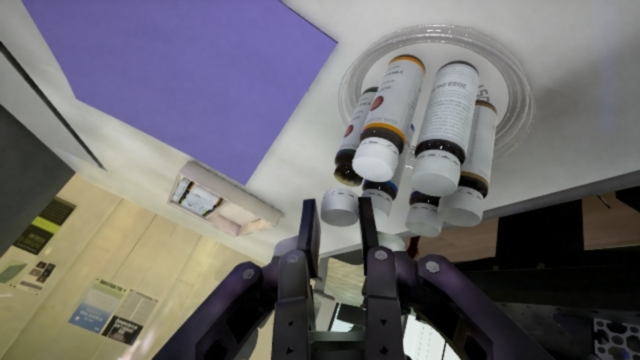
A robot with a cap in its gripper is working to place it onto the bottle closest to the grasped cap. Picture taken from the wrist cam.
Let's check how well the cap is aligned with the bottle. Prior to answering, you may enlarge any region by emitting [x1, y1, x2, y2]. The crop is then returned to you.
[300, 130, 400, 230]
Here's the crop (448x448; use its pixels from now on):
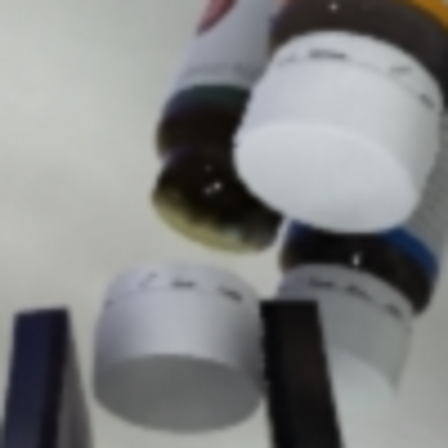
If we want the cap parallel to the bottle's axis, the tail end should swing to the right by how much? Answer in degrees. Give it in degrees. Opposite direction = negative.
-14
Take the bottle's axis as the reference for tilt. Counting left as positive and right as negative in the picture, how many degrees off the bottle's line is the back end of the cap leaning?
-14°
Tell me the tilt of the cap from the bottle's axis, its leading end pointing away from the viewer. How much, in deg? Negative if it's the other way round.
8
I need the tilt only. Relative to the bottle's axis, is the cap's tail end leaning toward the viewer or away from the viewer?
Toward
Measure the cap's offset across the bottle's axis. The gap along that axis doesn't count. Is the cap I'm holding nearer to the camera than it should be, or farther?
It's nearer than it should be.
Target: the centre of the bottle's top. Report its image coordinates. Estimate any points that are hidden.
(213, 217)
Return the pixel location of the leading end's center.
(182, 304)
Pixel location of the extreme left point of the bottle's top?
(151, 193)
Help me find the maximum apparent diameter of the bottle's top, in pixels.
133 px
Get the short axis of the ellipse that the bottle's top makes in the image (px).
63 px
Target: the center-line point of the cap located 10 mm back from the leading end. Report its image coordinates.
(177, 372)
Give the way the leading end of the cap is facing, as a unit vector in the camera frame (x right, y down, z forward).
[0.10, -0.82, 0.57]
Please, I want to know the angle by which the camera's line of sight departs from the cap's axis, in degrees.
58°
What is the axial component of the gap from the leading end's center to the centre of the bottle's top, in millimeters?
15.4 mm
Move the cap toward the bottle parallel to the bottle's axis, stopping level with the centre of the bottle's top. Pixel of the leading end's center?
(219, 206)
